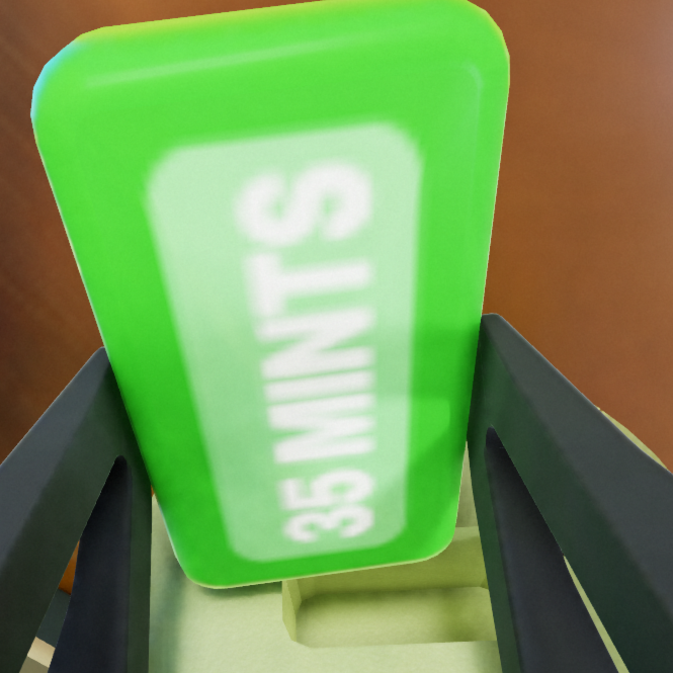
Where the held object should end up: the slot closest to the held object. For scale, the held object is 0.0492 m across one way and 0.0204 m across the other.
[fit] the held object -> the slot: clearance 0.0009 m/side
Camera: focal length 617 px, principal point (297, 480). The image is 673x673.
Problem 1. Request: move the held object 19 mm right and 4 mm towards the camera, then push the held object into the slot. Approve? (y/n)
No. Tilt the held object's back end 4° right and 19° towards the camera, pivoting on its leading end. Turn it 6° clockwise, as seen from its back end. Then make that move, and guide it straight in.
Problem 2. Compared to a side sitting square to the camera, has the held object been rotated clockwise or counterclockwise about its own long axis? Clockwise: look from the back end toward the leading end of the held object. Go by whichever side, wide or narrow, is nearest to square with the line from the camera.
counterclockwise
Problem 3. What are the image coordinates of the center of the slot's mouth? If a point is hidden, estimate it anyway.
(417, 584)
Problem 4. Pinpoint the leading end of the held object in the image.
(315, 544)
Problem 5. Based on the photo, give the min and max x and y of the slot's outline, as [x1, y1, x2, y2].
[281, 522, 569, 649]
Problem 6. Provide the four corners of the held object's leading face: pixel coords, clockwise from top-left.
(203, 526), (417, 497), (441, 564), (201, 597)
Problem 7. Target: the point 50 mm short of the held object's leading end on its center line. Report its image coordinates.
(290, 293)
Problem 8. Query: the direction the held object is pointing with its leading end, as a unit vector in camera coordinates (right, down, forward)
[0.09, 0.74, 0.67]
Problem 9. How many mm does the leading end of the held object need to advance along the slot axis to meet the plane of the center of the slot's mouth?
5 mm
